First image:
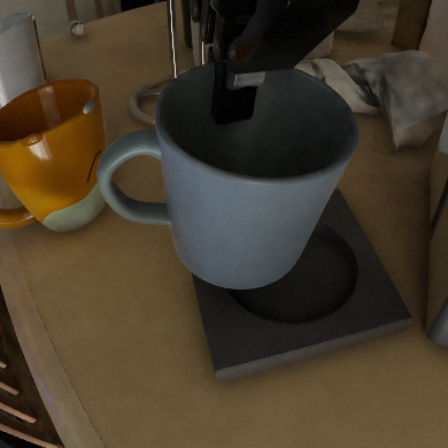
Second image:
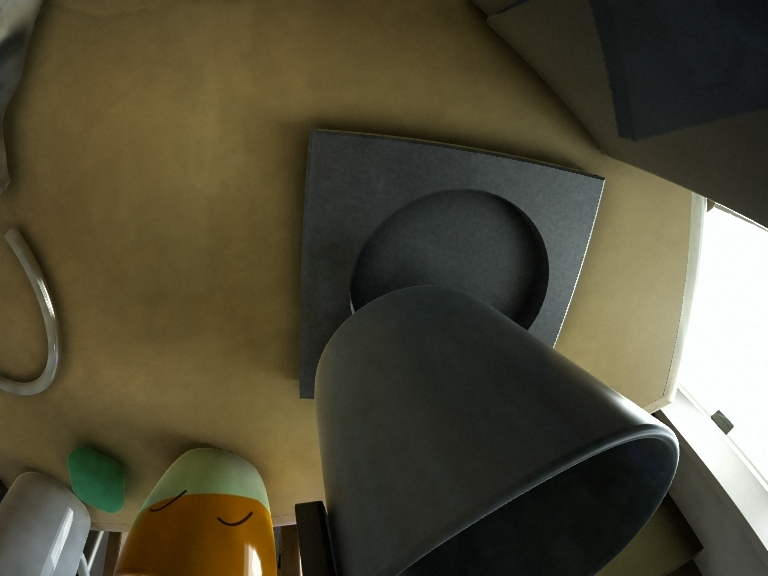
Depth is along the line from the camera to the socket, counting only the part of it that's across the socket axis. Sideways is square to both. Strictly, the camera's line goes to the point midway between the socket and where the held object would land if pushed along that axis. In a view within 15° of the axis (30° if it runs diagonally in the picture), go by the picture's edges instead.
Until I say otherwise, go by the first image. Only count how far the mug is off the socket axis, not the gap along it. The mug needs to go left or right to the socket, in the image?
Right
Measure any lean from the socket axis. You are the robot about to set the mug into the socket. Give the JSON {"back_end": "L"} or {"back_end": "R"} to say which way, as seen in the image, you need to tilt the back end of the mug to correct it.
{"back_end": "L"}
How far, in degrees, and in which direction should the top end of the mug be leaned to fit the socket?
8° to the left
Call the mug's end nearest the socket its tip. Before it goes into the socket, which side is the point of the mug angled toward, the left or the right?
It's angled toward the left.
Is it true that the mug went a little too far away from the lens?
Yes
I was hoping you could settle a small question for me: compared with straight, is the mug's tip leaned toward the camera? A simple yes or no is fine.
No
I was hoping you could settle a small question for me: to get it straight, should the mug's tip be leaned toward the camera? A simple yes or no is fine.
Yes
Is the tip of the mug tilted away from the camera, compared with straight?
Yes
